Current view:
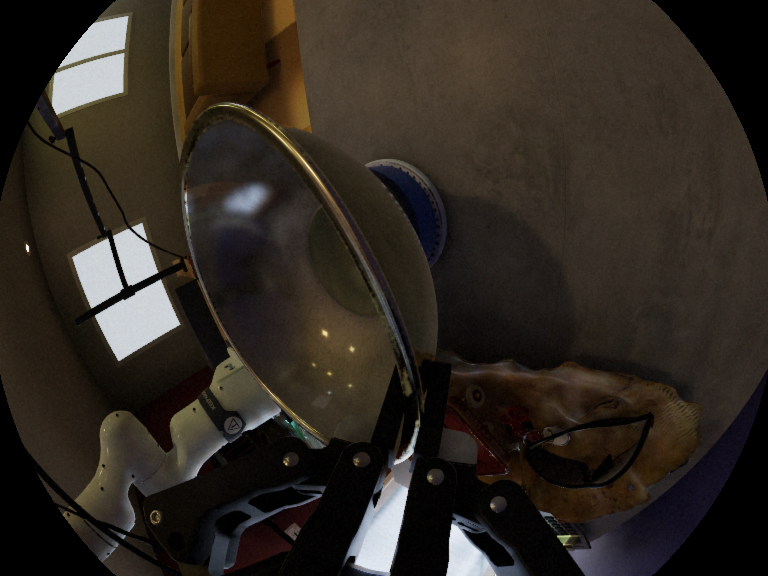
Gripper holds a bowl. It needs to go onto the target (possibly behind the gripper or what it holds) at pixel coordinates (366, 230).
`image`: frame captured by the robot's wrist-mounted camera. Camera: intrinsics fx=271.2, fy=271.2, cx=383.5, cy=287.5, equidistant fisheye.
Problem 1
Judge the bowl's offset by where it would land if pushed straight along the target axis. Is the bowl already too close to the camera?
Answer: Yes
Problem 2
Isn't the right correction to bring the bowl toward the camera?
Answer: No
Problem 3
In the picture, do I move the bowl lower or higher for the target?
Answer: Move it higher in the picture.
